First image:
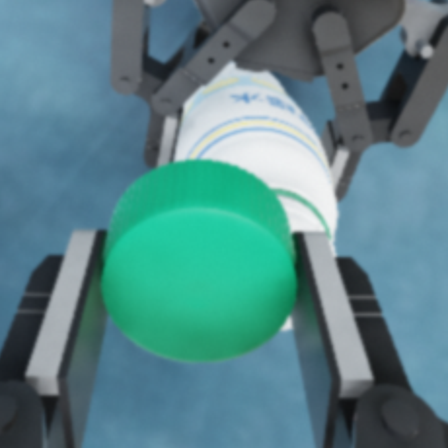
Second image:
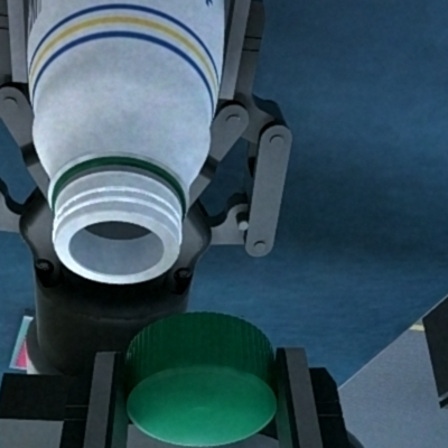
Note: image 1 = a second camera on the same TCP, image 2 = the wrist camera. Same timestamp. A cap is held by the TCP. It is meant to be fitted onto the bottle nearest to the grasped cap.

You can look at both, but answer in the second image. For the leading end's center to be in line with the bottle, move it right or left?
Left
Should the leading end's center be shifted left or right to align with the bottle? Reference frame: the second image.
Left
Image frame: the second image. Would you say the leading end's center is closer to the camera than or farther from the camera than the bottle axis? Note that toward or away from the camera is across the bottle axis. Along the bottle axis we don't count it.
Farther
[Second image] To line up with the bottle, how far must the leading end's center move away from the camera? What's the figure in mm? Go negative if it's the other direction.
-20.5
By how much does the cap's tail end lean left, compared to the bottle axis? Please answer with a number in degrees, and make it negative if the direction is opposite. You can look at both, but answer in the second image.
+0.8
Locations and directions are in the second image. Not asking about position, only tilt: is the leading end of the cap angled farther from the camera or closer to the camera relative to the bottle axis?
Farther
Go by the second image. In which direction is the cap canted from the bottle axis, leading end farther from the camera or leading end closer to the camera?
Farther
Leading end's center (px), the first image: (199, 236)
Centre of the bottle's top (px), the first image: (276, 275)
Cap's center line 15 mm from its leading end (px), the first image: (198, 284)
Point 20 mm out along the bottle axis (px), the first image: (287, 319)
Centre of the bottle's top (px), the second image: (116, 251)
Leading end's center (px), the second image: (199, 360)
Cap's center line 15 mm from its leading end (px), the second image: (200, 404)
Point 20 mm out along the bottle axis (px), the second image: (114, 315)
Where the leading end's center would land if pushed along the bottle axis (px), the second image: (197, 290)
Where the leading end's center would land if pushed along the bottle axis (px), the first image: (199, 197)
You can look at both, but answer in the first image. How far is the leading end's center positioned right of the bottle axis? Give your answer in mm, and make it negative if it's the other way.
-17.8
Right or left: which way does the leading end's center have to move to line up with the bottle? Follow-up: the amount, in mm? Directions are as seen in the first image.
Right, 17.8 mm
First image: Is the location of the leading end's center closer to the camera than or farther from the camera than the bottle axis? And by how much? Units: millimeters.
Closer, 25.4 mm
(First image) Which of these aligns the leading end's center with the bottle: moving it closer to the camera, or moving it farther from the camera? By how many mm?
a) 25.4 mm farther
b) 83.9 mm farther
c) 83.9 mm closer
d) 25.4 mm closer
a
